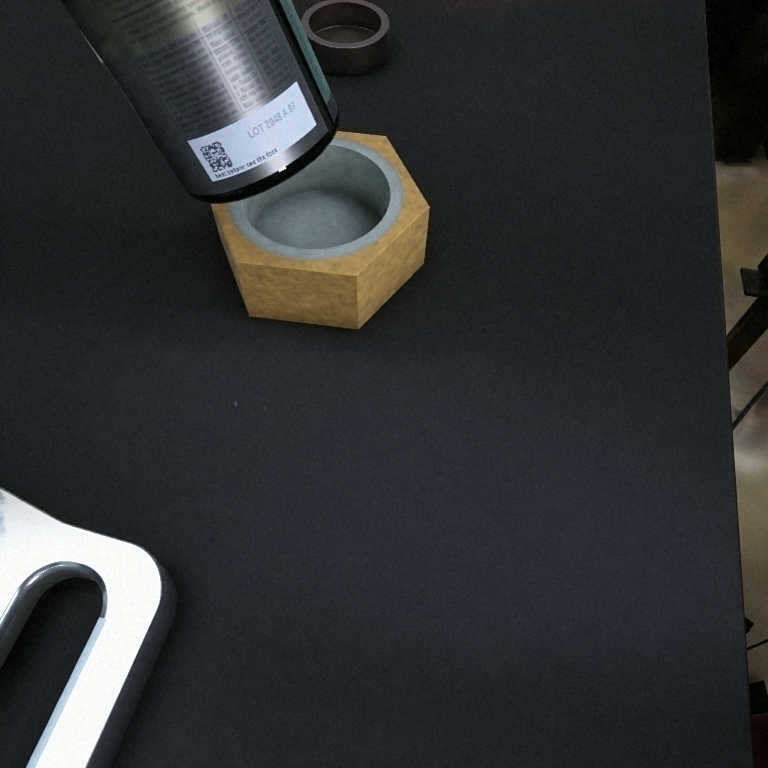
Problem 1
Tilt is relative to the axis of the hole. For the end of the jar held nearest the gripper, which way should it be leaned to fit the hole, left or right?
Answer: right
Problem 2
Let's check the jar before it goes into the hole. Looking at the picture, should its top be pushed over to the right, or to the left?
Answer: Right
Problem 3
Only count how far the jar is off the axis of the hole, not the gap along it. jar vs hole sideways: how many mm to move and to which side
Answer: 18.2 mm, right
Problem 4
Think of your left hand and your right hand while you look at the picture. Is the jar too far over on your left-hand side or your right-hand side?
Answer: It's too far over on the left-hand side.
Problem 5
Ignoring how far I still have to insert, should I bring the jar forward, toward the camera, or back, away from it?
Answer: I should bring it back.
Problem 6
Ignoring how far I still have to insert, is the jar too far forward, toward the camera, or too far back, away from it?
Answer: It's too far forward.
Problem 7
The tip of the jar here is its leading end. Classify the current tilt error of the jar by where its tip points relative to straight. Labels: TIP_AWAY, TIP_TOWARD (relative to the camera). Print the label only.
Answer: TIP_TOWARD
